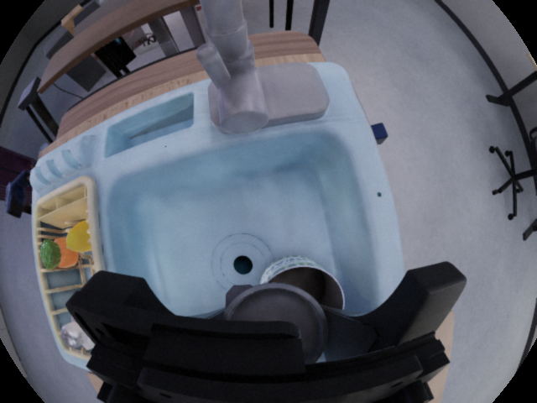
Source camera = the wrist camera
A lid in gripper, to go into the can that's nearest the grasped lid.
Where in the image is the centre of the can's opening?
[301, 308]
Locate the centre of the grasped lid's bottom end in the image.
[274, 331]
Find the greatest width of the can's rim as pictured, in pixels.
87 px
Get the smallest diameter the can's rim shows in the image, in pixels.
76 px
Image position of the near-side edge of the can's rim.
[294, 267]
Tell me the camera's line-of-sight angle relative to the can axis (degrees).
24°
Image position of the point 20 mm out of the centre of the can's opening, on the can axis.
[306, 320]
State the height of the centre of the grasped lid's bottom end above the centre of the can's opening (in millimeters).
11.0 mm
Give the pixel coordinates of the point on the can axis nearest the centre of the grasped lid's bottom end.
[303, 314]
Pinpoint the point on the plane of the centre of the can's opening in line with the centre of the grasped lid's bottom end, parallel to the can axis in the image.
[273, 323]
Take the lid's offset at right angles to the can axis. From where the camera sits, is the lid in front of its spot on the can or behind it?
behind
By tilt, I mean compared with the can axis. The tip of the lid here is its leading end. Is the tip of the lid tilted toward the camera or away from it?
away
